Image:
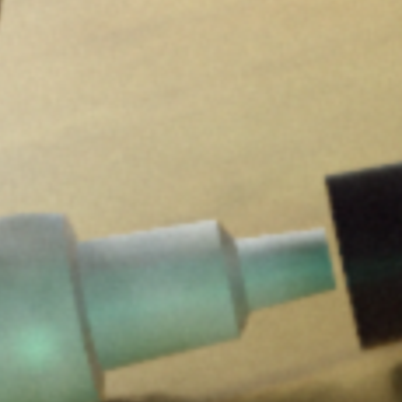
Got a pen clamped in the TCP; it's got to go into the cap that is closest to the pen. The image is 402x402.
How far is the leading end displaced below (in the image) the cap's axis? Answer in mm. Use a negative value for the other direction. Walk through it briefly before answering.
Leading end at (330, 258), cap at (342, 263)
Gap along the axis ≈ 0.9 mm
Pushed straight in, it lands at (341, 256)
Its miss has a component of 7.3 px up in the image
Scale that way ≈ 12.48 px/mm
Offset = 7.3 / 12.48 = 0.6 mm
=> -0.6
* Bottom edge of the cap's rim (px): (358, 336)
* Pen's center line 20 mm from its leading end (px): (87, 307)
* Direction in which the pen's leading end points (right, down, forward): [0.98, -0.20, -0.03]
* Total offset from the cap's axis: 2.0 mm
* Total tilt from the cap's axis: 1°
